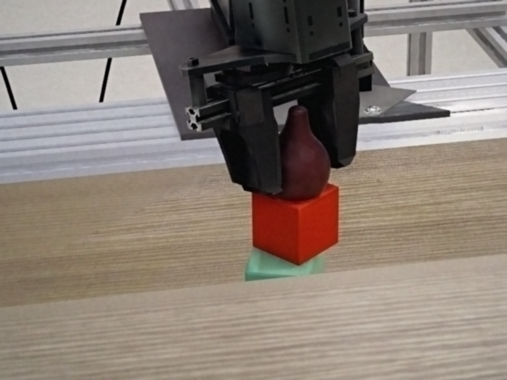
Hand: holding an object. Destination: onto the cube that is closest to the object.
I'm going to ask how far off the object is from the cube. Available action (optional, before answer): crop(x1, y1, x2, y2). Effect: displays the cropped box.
crop(230, 80, 420, 270)
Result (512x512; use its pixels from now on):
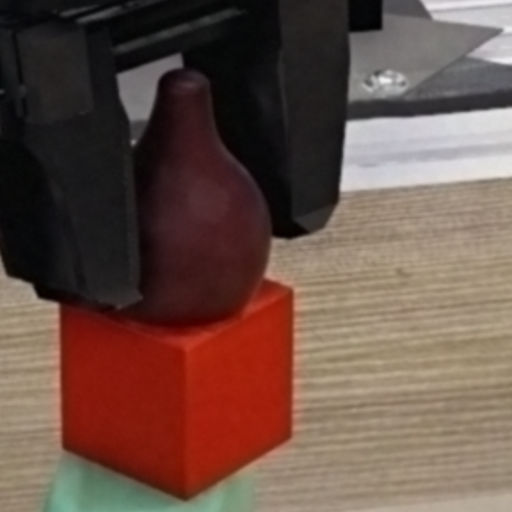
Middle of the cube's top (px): (174, 293)
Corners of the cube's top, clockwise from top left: (52, 299), (163, 240), (296, 286), (186, 348)
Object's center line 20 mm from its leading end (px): (177, 180)
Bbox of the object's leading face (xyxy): [85, 242, 257, 329]
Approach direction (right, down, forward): [0.02, 0.90, 0.44]
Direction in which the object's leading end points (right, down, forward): [-0.04, 0.86, 0.50]
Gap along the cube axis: 0.16 cm
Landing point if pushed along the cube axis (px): (171, 293)
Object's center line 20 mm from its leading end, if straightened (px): (170, 176)
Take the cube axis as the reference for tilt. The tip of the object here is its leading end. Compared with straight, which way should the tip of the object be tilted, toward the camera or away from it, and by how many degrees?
Toward the camera, 4°
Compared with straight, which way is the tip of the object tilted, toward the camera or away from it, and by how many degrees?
Away from the camera, 4°
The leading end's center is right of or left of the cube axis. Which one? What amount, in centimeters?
0.06 cm left
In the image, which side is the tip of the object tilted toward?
Left
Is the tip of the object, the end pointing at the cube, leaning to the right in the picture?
No
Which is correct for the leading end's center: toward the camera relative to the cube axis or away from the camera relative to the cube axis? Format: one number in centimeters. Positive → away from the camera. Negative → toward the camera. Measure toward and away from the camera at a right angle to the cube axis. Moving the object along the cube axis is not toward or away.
-0.03
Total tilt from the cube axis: 5°
